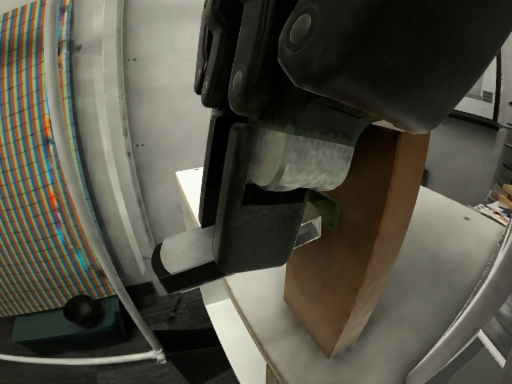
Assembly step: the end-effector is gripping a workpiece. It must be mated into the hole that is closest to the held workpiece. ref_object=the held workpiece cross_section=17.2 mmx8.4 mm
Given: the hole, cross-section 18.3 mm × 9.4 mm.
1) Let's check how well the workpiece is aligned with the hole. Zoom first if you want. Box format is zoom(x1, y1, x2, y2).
zoom(130, 90, 390, 350)
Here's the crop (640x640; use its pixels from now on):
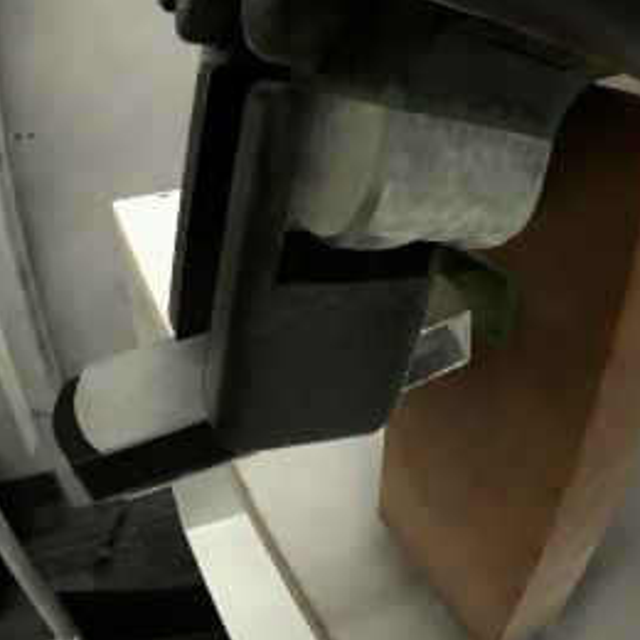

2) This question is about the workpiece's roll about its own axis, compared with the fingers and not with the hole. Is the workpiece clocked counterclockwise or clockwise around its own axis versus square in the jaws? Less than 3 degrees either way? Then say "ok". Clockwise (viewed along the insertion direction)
ok

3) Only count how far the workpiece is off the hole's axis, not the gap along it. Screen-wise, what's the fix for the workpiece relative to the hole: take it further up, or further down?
Take it further up on the screen.

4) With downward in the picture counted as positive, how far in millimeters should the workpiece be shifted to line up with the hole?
-2 mm

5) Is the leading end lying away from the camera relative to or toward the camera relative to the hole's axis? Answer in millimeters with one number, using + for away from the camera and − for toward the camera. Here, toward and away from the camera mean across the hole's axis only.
0

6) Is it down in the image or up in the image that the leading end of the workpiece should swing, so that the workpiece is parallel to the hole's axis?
down

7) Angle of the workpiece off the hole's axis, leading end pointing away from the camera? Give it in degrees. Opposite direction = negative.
-4

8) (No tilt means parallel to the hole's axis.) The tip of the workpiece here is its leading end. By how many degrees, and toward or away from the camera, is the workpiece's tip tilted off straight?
4 degrees, toward the camera.

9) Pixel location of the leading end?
(453, 297)

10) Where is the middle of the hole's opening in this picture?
(461, 282)

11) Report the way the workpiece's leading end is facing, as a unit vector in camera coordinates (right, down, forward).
[0.90, -0.30, 0.31]

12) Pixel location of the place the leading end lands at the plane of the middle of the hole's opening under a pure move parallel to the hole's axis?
(463, 294)

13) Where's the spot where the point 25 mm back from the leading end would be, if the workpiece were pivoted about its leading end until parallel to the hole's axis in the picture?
(290, 341)
